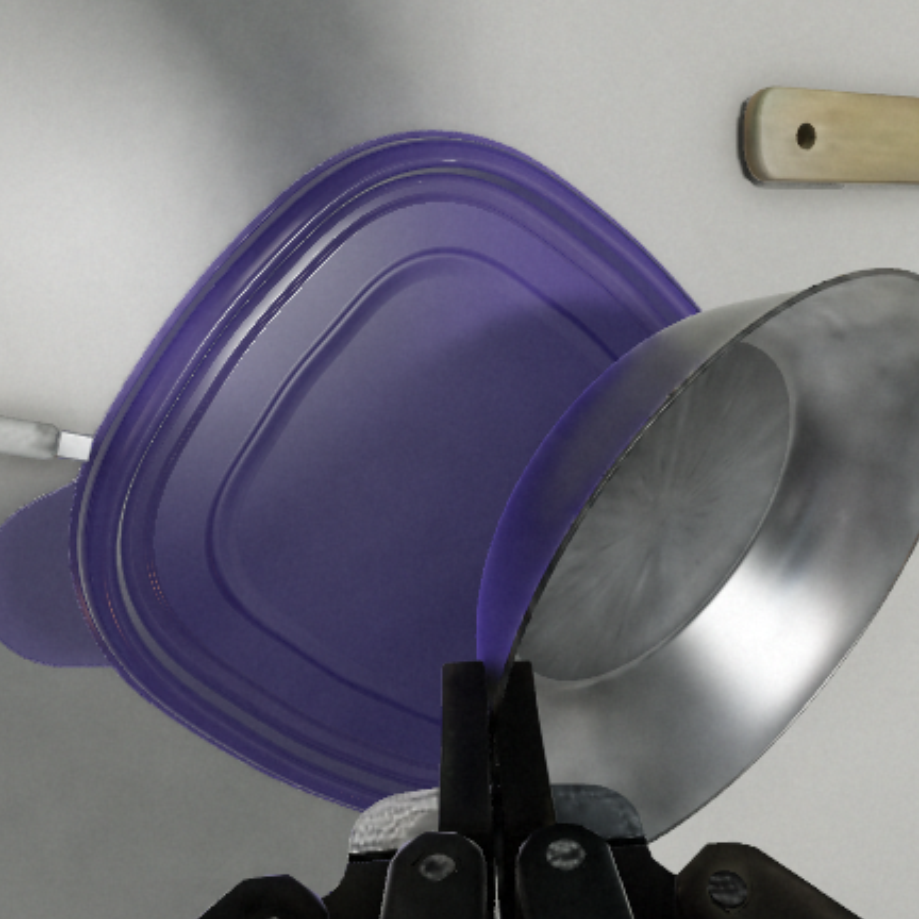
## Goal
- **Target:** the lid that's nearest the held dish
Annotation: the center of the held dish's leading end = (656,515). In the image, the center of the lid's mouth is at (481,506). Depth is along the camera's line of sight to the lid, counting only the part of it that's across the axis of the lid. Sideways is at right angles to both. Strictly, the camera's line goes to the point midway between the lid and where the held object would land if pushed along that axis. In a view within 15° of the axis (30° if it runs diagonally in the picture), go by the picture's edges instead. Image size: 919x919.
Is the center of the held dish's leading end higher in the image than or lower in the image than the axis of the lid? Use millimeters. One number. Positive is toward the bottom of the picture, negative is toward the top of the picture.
-17.6
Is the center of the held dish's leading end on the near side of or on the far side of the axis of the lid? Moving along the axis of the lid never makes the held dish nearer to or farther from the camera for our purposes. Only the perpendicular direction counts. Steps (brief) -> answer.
Leading end at (656,515), lid at (481,506)
Gap along the axis ≈ 54.5 mm
Pushed straight in, it lands at (550,467)
Its miss has a component of 42.6 px to the far side
Scale that way ≈ 3.38 px/mm
Offset = 42.6 / 3.38 = 12.6 mm
Answer: Far side
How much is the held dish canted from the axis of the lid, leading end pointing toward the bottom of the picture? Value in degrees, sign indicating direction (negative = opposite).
-9
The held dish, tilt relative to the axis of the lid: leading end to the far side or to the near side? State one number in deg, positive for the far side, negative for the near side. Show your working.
If it were straight, the held dish would be seen about 35° from end-on
It's seen about 60° from end-on
Its back end leans 60 - 35 = 25° to the far side, so its leading end points to the near side
Answer: -25
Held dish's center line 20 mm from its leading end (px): (727,566)
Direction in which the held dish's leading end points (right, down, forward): [-0.63, -0.45, 0.63]
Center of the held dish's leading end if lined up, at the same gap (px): (573,565)
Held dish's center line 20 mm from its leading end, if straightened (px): (710,539)
